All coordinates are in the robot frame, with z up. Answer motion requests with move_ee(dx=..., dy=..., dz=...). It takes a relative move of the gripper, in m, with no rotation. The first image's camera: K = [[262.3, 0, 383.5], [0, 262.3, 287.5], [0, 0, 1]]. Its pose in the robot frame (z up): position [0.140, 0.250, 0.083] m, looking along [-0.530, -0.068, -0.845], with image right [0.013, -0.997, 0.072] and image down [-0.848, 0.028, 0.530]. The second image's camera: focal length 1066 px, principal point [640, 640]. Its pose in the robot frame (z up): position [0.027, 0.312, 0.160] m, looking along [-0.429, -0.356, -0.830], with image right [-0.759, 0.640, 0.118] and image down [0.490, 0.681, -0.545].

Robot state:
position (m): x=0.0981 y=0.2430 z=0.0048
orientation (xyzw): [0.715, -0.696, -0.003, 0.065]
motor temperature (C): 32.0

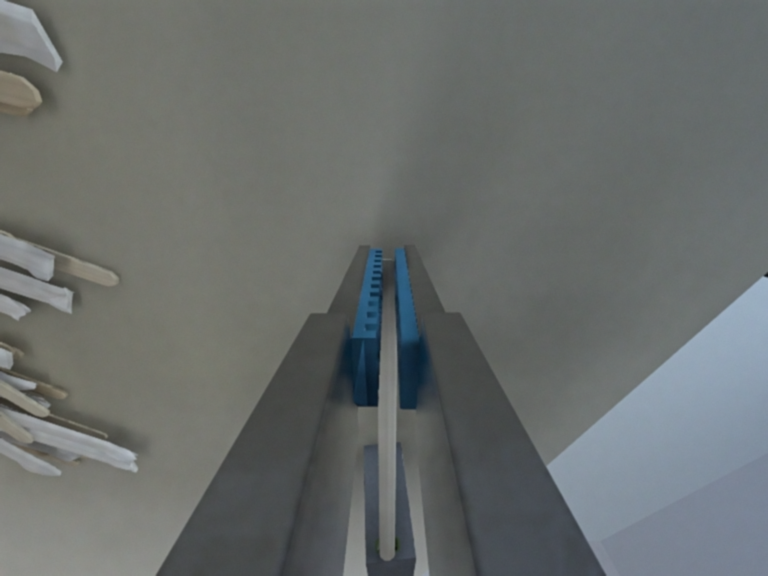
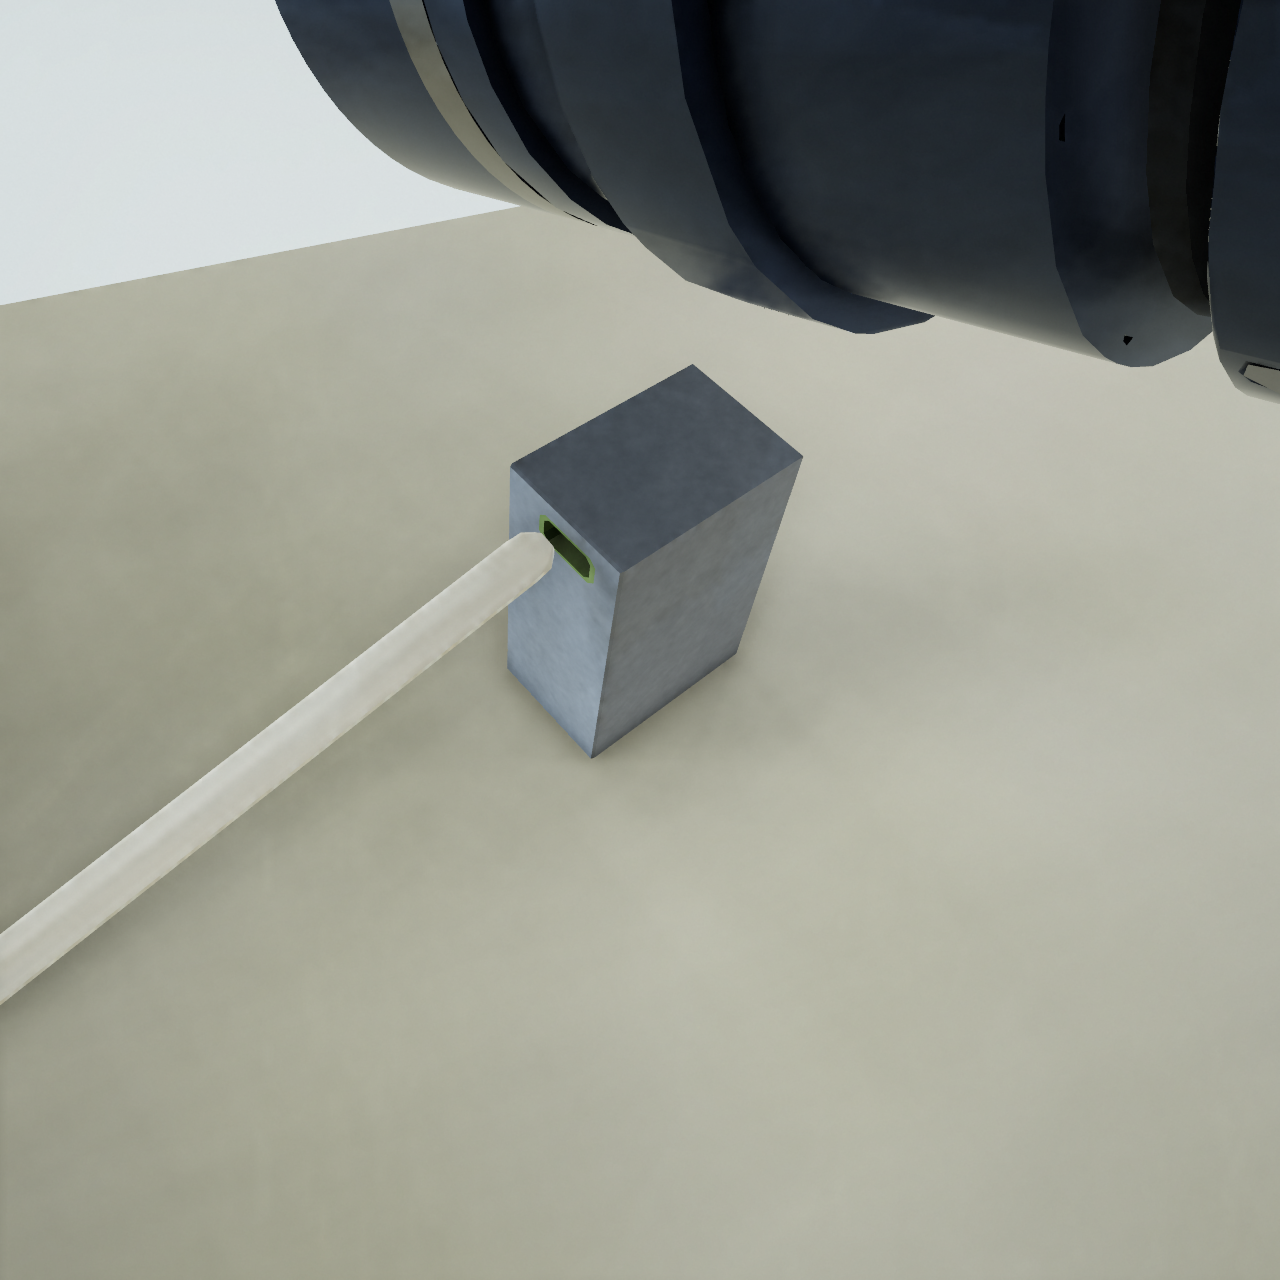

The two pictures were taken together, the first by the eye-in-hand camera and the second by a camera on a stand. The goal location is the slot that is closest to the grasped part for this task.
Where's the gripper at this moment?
x=0.0981 y=0.2430 z=0.0048
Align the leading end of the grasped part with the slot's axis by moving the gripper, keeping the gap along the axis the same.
move_ee(dx=0.0000, dy=-0.0007, dz=-0.0057)
